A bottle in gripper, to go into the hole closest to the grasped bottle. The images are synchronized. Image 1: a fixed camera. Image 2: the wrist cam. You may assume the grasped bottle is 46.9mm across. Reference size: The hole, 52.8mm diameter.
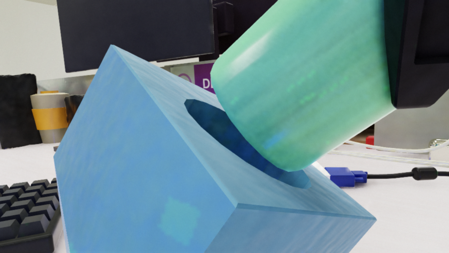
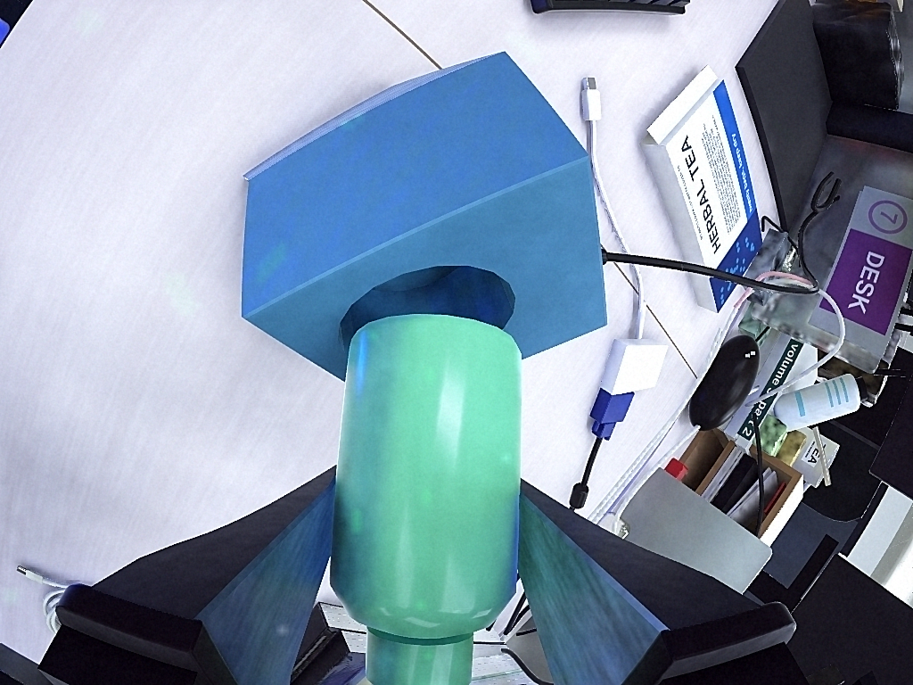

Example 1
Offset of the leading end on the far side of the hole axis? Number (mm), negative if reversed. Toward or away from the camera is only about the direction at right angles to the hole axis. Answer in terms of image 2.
-2.6
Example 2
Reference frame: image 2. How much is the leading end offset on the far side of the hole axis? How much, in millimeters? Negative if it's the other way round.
-2.6
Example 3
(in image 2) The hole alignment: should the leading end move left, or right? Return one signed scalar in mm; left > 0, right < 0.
0.4
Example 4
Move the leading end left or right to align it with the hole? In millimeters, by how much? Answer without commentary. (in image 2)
0.4 mm left
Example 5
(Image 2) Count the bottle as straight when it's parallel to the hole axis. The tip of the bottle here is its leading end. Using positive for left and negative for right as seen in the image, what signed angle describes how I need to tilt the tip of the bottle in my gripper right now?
18°
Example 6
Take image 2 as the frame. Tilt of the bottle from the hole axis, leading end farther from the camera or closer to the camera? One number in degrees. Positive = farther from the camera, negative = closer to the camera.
-8
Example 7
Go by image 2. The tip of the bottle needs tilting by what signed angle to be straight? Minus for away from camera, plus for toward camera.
-8°
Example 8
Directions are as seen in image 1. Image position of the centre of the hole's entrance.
(248, 139)
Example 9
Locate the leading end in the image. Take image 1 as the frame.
(256, 116)
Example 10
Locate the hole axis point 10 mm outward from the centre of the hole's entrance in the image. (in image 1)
(264, 116)
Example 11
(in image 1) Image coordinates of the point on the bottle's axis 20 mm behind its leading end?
(302, 79)
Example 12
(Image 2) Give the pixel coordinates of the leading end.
(435, 346)
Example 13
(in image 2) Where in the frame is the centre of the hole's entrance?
(428, 325)
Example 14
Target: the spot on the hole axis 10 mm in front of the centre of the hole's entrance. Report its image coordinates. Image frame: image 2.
(436, 355)
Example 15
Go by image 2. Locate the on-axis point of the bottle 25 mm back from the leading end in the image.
(430, 435)
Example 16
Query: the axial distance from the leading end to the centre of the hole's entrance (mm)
8.7
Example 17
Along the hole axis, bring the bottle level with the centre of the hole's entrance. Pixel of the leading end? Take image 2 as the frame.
(428, 320)
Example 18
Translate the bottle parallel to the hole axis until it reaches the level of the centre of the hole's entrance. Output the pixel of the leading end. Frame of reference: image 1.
(242, 136)
